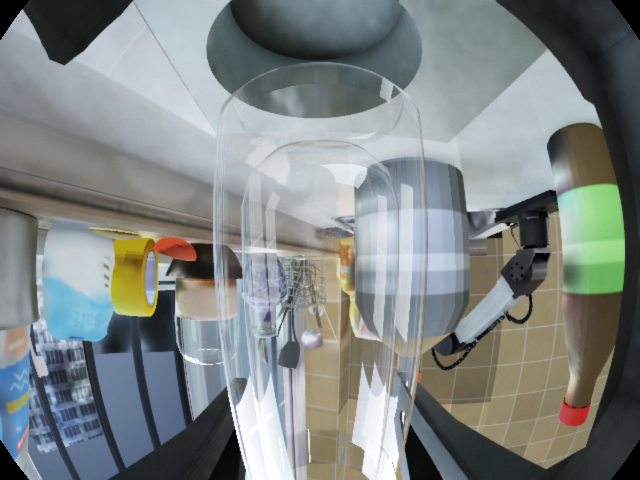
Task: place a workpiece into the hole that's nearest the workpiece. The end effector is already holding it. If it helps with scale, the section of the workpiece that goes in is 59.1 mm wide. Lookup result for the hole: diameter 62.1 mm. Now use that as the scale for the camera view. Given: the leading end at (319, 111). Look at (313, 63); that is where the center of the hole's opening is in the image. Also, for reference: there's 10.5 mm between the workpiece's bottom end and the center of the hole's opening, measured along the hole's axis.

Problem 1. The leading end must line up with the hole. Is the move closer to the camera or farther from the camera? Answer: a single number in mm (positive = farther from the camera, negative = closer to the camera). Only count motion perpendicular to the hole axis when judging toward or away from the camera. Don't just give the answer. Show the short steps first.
Leading end at (319, 111), hole at (313, 63)
Gap along the axis ≈ 10.5 mm
Pushed straight in, it lands at (319, 86)
Its miss has a component of 22.3 px farther from the camera
Scale that way ≈ 2.06 px/mm
Offset = 22.3 / 2.06 = 10.8 mm
So: -10.8
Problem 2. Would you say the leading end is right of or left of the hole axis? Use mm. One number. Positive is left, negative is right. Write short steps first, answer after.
Leading end at (319, 111), hole at (313, 63)
Gap along the axis ≈ 10.5 mm
Pushed straight in, it lands at (319, 86)
Its miss has a component of 5.8 px right
Scale that way ≈ 3.27 px/mm
Offset = 5.8 / 3.27 = 1.8 mm
So: -1.8
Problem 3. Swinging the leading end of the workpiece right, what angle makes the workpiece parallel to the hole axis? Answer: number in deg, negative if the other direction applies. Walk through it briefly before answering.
Leading end at (319, 111)
50 mm back along its center line: (320, 277)
If it were straight, that would be at (318, 280)
The difference has a component of 3.1 px right
At about 3.65 px/mm, that's 3.1 / 3.65 = 0.8 mm
Its back end leans asin(0.8 / 50) = 1° that way, so its leading end points left
So: 1
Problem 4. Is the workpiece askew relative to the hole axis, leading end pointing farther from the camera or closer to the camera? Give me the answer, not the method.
Closer
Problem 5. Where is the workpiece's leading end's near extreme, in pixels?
(321, 58)
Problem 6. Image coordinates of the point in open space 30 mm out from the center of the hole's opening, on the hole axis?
(312, 152)
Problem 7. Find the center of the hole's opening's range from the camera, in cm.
8.1 cm
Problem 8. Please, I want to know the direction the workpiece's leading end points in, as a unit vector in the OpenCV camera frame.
[-0.01, -1.00, -0.02]
